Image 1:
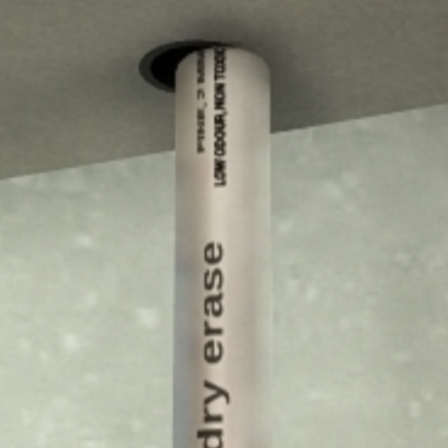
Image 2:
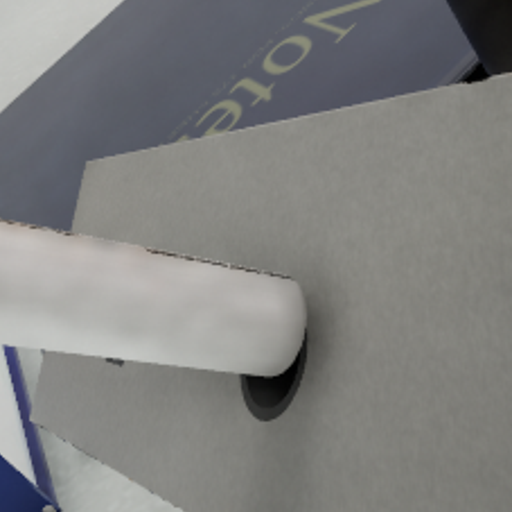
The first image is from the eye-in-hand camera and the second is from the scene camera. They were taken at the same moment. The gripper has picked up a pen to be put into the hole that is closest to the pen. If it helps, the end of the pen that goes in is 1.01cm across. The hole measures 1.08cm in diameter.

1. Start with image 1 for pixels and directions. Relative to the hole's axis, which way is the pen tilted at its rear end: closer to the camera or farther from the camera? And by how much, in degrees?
1° farther
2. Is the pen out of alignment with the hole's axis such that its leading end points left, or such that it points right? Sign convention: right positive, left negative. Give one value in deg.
0
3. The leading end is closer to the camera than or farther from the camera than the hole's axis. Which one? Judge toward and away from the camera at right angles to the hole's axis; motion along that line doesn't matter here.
Closer
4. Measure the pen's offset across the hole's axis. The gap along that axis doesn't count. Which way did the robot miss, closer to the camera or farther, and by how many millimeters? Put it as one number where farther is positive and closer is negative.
-5 mm
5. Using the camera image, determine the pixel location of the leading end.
[222, 65]
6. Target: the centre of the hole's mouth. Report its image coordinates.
[197, 69]
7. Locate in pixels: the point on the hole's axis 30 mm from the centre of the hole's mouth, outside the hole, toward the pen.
[194, 322]
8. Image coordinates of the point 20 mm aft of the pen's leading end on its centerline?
[222, 237]
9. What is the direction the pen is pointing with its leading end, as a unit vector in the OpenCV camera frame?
[0.01, -0.95, 0.30]
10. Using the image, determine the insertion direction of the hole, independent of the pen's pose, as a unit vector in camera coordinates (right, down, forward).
[0.01, -0.95, 0.32]
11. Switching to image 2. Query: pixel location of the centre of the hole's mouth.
[272, 355]
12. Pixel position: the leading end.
[282, 326]
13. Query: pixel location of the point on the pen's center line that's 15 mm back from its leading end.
[142, 303]
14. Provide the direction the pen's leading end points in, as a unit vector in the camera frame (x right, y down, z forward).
[0.80, 0.21, 0.56]
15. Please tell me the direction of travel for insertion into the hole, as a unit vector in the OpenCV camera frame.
[0.80, 0.23, 0.55]
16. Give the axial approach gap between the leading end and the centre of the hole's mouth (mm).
2
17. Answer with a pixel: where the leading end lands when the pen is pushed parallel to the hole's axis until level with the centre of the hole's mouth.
[299, 329]
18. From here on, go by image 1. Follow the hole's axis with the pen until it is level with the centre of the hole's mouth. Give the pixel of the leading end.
[222, 49]
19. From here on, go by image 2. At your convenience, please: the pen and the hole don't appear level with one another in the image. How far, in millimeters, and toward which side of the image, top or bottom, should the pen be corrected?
Toward the bottom, 3 mm
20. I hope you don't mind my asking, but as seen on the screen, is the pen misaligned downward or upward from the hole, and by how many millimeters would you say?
Upward, 3 mm
